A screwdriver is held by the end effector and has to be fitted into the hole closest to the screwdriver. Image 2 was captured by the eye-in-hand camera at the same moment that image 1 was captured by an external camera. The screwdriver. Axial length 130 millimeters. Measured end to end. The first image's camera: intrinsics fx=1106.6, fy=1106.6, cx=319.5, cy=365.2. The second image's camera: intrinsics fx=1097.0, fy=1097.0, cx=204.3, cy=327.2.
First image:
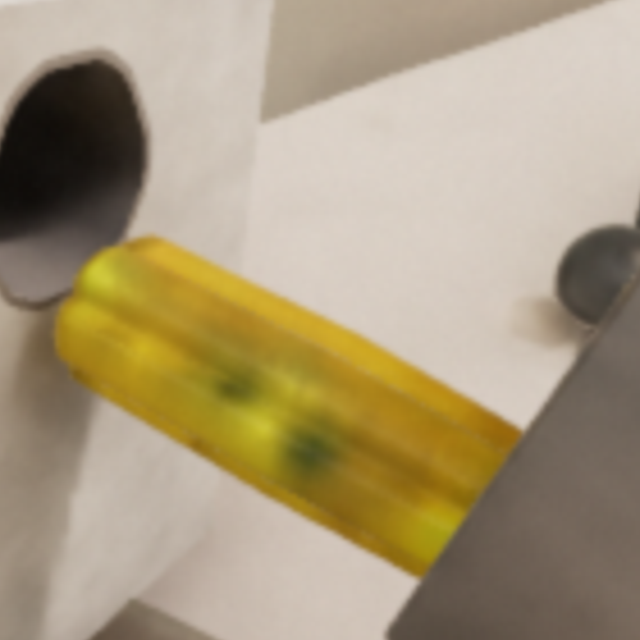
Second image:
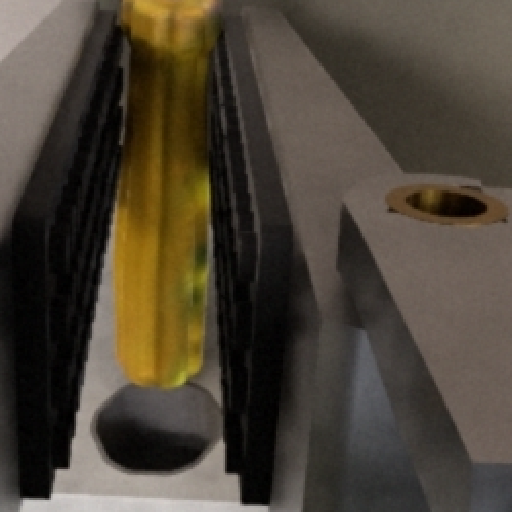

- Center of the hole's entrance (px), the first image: (70, 187)
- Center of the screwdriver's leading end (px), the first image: (101, 303)
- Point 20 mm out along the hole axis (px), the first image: (316, 273)
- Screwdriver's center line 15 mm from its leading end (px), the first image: (258, 391)
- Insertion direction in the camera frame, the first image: [-0.88, -0.33, 0.35]
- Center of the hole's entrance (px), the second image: (158, 423)
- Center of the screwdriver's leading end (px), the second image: (158, 368)
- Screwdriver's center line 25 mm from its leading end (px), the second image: (163, 228)
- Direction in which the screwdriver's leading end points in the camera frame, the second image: [-0.05, 0.77, 0.64]
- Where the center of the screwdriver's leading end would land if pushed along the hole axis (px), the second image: (160, 380)
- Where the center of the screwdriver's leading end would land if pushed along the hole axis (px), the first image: (74, 292)
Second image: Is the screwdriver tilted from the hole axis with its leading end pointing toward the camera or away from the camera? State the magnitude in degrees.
Toward, 2°
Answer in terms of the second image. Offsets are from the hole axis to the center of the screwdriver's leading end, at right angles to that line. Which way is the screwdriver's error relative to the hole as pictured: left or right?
Right
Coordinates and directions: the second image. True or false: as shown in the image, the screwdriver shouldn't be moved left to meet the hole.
False
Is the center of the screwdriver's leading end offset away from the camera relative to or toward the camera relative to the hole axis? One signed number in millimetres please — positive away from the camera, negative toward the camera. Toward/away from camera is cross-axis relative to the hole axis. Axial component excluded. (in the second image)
9
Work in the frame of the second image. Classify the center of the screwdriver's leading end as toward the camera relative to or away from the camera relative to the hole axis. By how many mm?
Away, 9 mm
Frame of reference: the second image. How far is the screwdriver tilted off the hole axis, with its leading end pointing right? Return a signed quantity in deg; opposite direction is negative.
-7
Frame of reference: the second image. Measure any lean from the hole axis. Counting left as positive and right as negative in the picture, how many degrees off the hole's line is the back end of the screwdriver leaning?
-7°
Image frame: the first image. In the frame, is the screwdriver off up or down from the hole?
down
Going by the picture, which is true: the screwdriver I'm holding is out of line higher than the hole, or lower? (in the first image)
lower
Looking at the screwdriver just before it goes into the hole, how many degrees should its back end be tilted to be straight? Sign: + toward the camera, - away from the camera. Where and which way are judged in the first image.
-4°
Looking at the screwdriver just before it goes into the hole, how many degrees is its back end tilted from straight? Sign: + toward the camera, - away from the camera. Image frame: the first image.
+4°
